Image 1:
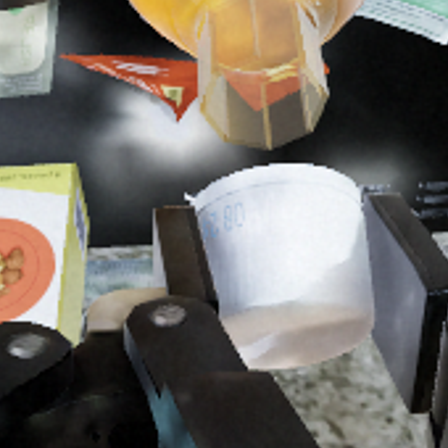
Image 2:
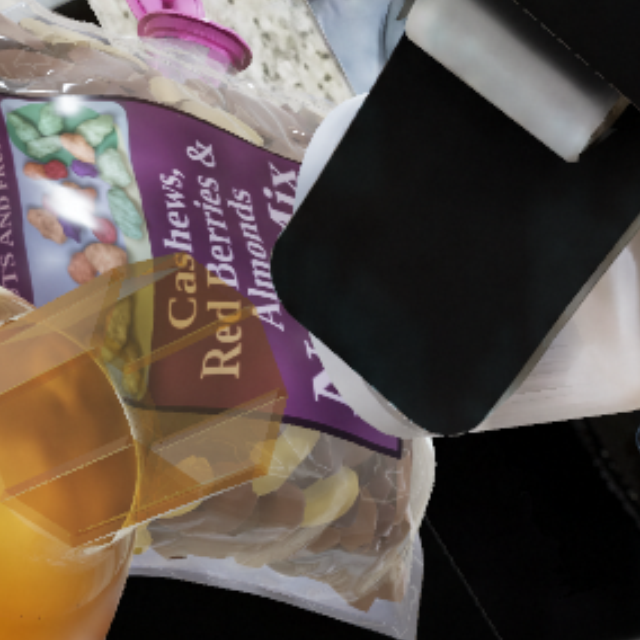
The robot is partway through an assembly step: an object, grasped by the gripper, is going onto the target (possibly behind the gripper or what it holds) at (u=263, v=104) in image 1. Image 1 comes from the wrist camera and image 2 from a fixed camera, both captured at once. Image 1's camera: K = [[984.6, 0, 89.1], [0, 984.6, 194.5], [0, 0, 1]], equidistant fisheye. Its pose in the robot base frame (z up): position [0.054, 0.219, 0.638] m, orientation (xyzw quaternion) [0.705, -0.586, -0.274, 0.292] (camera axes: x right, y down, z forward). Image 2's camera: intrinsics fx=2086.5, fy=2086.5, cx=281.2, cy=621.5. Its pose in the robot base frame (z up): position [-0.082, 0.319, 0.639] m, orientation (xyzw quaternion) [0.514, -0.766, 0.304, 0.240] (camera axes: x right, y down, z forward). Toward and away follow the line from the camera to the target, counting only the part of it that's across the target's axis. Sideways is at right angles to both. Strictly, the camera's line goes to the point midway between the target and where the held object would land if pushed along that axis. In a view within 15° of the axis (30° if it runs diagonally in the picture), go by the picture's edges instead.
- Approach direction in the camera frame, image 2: [-0.68, 0.22, 0.70]
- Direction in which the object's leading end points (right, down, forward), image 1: [0.00, -0.86, 0.52]
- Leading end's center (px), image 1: (274, 211)
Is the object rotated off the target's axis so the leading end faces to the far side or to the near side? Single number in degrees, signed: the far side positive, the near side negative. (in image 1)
-12
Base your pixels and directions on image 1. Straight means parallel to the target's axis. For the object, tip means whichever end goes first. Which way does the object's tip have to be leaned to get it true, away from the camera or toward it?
Away
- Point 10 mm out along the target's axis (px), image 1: (267, 139)
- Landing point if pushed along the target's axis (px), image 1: (262, 101)
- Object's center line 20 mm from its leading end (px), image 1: (285, 315)
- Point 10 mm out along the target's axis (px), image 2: (261, 341)
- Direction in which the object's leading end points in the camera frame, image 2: [-0.78, 0.06, 0.62]
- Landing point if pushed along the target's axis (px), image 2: (187, 366)
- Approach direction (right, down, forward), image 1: [0.05, -0.73, 0.68]
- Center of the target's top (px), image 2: (193, 372)
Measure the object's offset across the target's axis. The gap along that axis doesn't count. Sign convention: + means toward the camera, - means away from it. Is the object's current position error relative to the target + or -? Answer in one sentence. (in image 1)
The error is +.
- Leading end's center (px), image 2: (396, 267)
